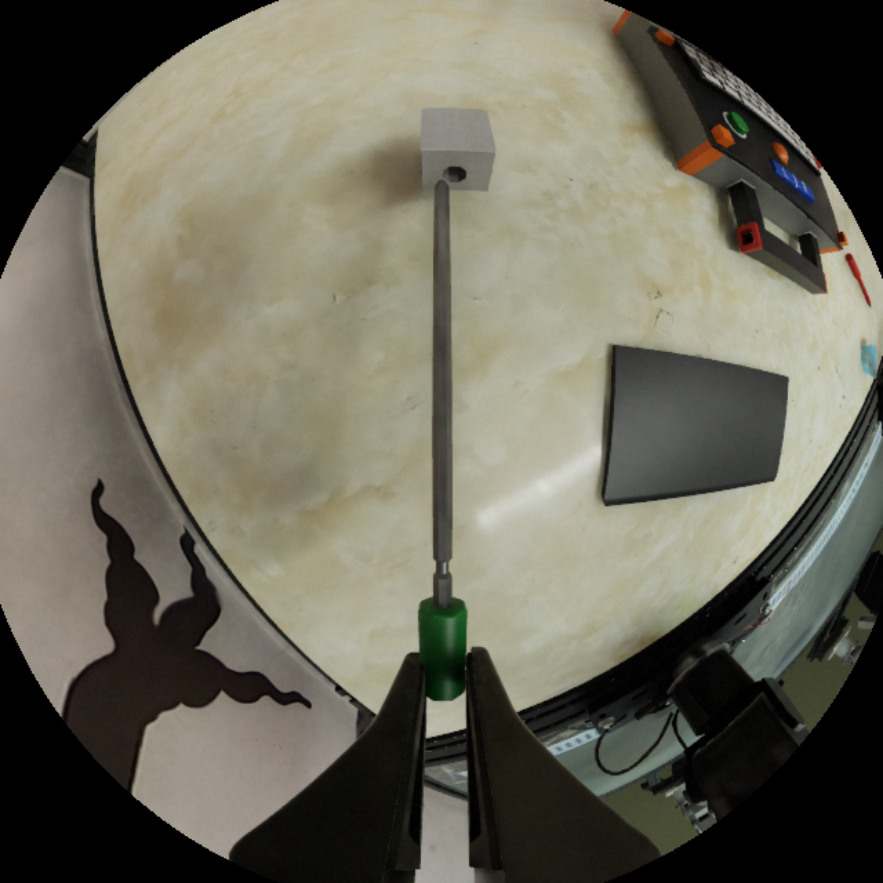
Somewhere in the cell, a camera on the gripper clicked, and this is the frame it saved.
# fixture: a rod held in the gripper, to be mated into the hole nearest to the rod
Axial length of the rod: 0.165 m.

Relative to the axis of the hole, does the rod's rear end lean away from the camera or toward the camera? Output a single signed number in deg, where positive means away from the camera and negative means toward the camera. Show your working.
Leading end at (441, 181)
50 mm back along its center line: (441, 299)
If it were straight, that would be at (445, 300)
The difference has a component of 1.2 px toward the camera
At about 1.59 px/mm, that's 1.2 / 1.59 = 0.8 mm
Its rear end leans asin(0.8 / 50) = 1° that way, so its leading end points away from the camera
Answer: -1

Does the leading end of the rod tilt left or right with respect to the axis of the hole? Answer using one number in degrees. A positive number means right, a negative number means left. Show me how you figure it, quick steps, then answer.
Leading end at (441, 181)
50 mm back along its center line: (441, 299)
If it were straight, that would be at (445, 300)
The difference has a component of 3.8 px left
At about 3.6 px/mm, that's 3.8 / 3.6 = 1.1 mm
Its rear end leans asin(1.1 / 50) = 1° that way, so its leading end points right
Answer: 1

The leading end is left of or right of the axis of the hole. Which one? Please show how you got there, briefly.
Leading end at (441, 181), hole at (454, 174)
Gap along the axis ≈ 5.7 mm
Pushed straight in, it lands at (441, 171)
Its miss has a component of 13.1 px left
Scale that way ≈ 2.82 px/mm
Offset = 13.1 / 2.82 = 4.6 mm
Answer: left

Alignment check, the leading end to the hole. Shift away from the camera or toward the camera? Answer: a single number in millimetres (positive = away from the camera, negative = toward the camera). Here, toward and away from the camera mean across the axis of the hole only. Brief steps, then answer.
Leading end at (441, 181), hole at (454, 174)
Gap along the axis ≈ 5.7 mm
Pushed straight in, it lands at (441, 171)
Its miss has a component of 3.4 px toward the camera
Scale that way ≈ 1.91 px/mm
Offset = 3.4 / 1.91 = 1.8 mm
Answer: 1.8
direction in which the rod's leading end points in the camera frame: [0.00, -1.00, 0.05]
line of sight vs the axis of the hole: 41°
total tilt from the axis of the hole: 1°
